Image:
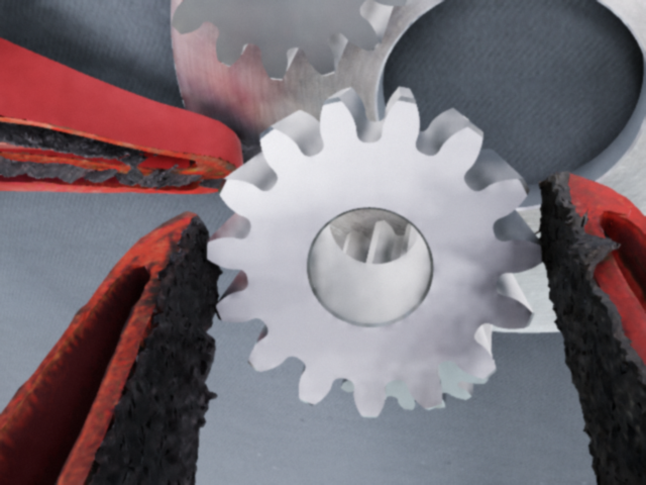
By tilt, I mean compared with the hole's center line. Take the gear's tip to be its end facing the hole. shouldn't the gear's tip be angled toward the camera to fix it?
yes

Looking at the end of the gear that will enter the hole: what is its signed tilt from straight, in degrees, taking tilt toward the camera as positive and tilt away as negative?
-28.5°

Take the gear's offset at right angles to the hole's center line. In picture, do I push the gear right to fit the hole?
Yes

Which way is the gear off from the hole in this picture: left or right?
left

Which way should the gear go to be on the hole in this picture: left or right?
right

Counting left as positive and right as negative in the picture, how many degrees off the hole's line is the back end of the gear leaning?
-5.6°

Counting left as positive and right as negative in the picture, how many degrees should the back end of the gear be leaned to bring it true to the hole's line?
5.6°

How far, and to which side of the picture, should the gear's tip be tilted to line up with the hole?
5.6° to the right
